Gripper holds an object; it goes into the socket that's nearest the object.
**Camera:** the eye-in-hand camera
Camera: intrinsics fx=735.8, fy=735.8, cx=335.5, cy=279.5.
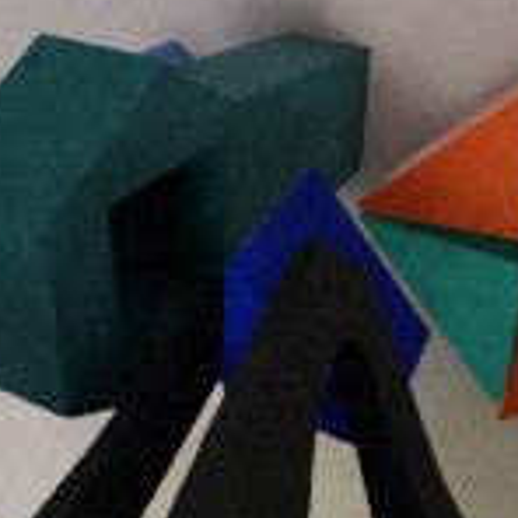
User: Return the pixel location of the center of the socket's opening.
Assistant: [175, 249]
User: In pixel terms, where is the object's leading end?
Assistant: [265, 276]
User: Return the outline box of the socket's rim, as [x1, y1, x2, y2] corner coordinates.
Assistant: [105, 139, 226, 367]
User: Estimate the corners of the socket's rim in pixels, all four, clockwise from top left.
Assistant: [105, 207], [222, 139], [226, 280], [125, 367]
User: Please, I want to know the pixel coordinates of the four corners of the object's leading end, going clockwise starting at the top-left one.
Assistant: [310, 163], [295, 285], [219, 391], [223, 265]
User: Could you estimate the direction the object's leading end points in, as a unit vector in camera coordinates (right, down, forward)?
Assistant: [-0.91, -0.35, 0.21]
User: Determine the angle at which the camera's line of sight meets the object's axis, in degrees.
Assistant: 73
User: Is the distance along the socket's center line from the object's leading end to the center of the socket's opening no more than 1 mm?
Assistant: No
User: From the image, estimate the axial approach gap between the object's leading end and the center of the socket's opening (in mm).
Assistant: 15.9
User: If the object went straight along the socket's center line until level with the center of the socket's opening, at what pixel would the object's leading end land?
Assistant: [183, 250]
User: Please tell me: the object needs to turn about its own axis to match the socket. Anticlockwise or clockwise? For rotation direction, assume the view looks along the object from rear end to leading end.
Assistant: Clockwise
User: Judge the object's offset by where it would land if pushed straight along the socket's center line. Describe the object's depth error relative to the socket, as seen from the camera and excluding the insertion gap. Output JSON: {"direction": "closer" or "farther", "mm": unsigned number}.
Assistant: {"direction": "farther", "mm": 2.3}
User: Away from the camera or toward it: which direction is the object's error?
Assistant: Away from the camera.
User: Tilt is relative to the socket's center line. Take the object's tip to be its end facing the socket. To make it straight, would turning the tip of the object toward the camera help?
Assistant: No
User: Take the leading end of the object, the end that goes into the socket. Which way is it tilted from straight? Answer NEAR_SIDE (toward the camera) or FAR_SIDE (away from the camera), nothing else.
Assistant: NEAR_SIDE
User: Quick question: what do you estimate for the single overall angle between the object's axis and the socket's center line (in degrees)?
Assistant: 8
